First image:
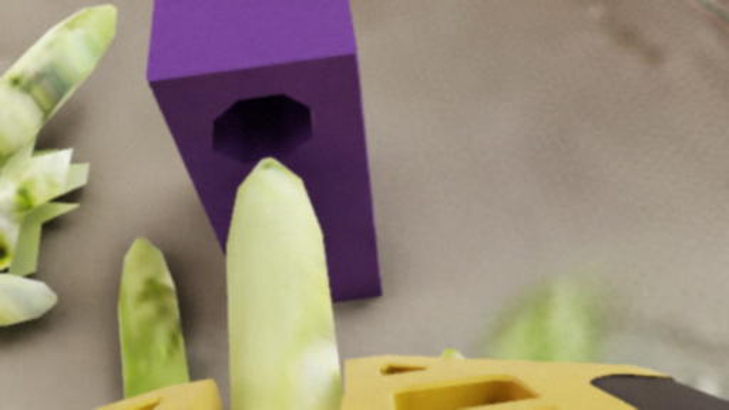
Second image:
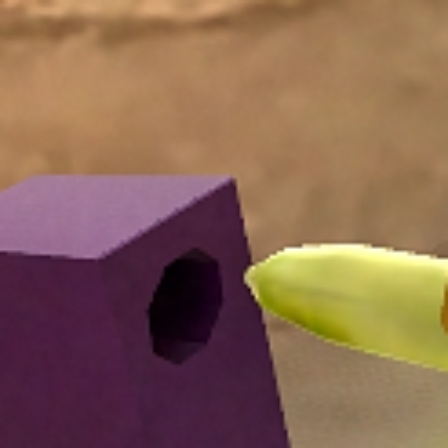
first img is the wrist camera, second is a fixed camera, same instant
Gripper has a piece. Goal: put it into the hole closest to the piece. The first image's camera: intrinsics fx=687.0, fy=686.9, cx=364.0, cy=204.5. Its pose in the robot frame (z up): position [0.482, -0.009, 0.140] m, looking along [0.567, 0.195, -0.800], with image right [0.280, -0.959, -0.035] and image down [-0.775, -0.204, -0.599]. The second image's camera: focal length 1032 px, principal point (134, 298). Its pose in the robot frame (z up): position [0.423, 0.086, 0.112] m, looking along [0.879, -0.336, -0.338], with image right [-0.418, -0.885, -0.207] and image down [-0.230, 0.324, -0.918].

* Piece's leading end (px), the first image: (267, 160)
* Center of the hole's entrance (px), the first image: (262, 130)
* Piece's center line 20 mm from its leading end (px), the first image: (277, 287)
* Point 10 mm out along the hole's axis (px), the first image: (264, 178)
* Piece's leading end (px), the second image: (248, 274)
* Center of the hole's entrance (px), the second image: (187, 306)
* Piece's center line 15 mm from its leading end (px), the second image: (347, 294)
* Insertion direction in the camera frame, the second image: [-0.73, -0.08, 0.68]
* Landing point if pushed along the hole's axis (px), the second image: (185, 268)
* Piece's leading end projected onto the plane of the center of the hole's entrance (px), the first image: (265, 106)

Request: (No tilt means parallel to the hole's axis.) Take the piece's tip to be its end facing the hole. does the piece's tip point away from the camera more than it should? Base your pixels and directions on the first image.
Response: no

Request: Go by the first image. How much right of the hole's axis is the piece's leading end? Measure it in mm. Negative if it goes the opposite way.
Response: 0.6

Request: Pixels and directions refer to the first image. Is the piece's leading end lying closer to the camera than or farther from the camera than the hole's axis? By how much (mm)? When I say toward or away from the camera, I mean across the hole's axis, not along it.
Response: 5.3 mm closer

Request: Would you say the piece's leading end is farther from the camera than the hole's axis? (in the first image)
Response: No

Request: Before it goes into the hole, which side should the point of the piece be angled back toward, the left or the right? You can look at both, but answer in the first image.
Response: It should be angled back toward the right.

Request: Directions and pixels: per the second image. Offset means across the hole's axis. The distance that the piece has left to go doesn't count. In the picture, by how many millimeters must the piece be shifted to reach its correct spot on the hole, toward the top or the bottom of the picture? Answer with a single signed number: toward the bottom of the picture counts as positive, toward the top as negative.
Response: +5.2 mm

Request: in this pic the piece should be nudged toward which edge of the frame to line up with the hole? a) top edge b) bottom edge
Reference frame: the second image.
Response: b
